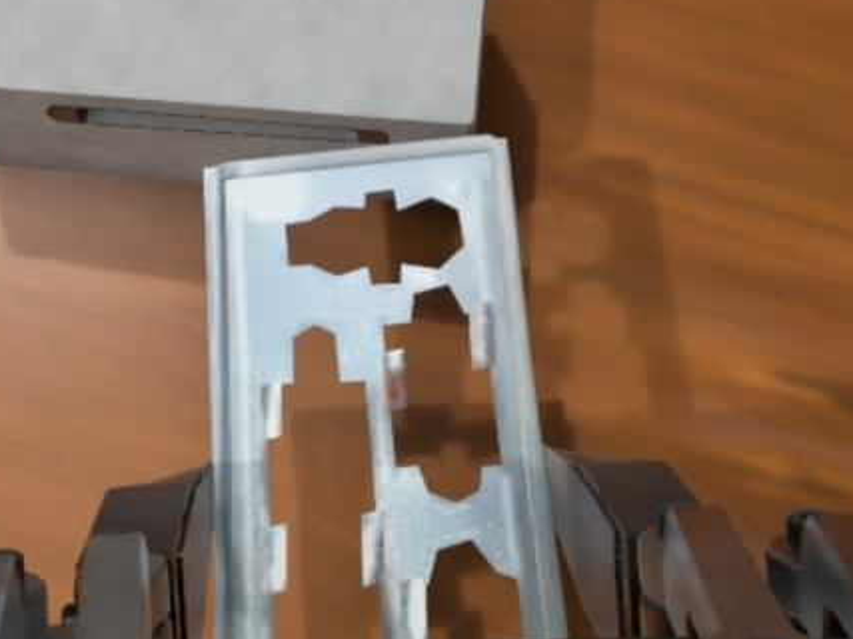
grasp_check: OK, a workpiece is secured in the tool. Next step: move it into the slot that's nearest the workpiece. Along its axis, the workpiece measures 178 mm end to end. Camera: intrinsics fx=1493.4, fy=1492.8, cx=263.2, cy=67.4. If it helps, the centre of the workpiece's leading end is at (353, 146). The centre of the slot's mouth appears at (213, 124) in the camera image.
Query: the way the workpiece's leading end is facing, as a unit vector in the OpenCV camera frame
[-0.04, -0.88, 0.48]
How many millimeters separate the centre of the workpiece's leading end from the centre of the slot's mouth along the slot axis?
11 mm
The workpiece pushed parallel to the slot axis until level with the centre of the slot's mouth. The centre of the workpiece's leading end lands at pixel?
(360, 89)
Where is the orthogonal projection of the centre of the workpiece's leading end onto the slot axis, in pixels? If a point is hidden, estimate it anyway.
(204, 177)
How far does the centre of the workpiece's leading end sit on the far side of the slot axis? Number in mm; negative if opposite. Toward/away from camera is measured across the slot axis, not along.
-23
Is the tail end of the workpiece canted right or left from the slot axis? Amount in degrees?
10° right
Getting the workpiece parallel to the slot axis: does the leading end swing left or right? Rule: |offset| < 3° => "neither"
right
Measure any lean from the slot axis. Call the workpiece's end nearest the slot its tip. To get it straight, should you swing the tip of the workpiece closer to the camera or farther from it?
closer
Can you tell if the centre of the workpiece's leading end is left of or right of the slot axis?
right
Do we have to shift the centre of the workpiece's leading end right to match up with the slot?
no
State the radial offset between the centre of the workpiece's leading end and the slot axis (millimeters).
34
